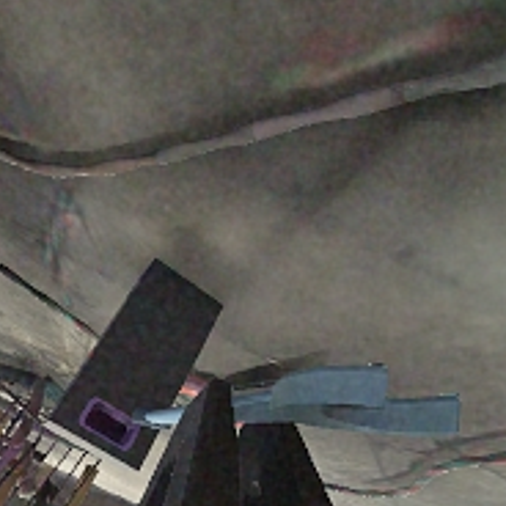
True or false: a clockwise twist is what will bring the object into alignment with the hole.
True
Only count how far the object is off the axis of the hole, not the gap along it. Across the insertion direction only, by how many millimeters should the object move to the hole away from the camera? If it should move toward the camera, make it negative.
-9.7 mm
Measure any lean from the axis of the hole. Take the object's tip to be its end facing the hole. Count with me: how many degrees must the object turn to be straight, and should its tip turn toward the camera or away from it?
6.4 degrees, toward the camera.
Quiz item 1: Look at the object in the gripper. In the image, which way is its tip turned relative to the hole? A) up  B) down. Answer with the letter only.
A
